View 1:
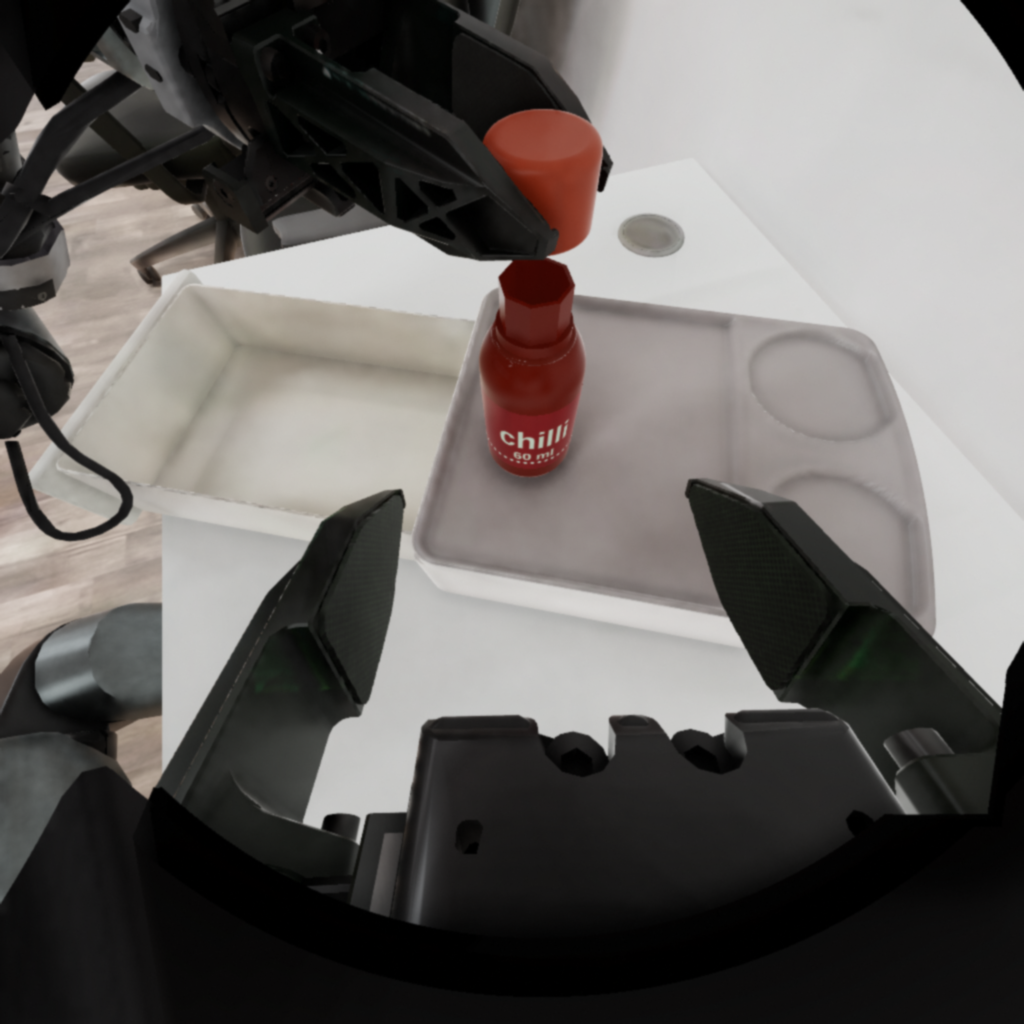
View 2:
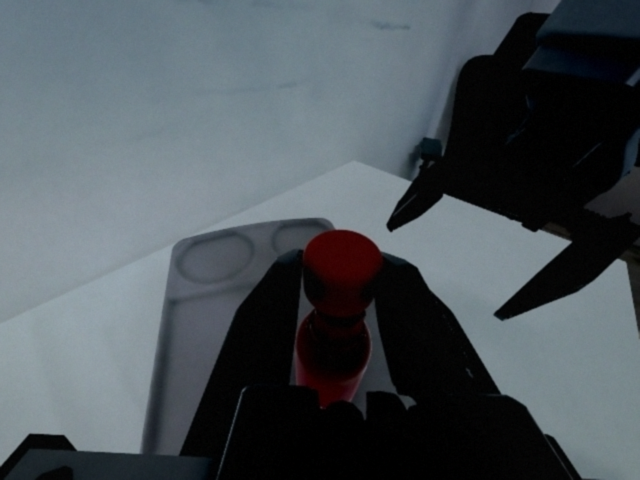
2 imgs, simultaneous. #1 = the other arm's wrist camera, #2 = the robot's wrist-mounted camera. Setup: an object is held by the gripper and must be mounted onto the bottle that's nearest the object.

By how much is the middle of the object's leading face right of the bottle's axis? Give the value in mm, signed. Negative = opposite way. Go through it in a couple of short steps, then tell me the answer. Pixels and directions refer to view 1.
Leading end at (538, 223), bottle at (536, 281)
Gap along the axis ≈ 16.0 mm
Pushed straight on, it lands at (536, 274)
Its miss has a component of 0.8 px left
Scale that way ≈ 3.07 px/mm
Offset = 0.8 / 3.07 = 0.3 mm
Final answer: -0.3

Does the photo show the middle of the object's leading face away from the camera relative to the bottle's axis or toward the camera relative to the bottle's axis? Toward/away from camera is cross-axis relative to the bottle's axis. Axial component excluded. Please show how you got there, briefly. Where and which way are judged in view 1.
View 1: leading end at (538, 223), bottle at (536, 281)
View 2: leading end at (338, 285), bottle at (340, 304)
Let g be the gap along the axis, d the offset away from view 1's camera, and s the offset to the right in view 1
s ≈ -0.3 mm
In view 1 it looks 14.6 mm out along the axis: 0.8 g + 0.6 d = 14.6
In view 2 it looks 7.4 mm out along the axis: 0.58 g - 0.52 d + 0.63 s = 7.4
Solving: g = 15.9 mm, d = 3.1 mm
Final answer: away

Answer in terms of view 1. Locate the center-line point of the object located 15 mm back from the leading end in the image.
(541, 161)

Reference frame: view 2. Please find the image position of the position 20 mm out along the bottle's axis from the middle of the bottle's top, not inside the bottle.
(346, 276)

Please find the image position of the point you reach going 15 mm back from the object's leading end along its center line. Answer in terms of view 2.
(342, 261)

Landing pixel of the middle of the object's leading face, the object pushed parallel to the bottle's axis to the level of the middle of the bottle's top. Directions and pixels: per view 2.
(335, 306)

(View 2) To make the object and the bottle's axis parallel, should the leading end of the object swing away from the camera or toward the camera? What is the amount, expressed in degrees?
1° toward

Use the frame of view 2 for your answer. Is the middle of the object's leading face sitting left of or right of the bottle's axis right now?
left

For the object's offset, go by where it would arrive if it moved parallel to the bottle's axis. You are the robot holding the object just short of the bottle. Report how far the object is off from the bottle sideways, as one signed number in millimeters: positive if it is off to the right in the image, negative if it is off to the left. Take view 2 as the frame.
-2.3 mm
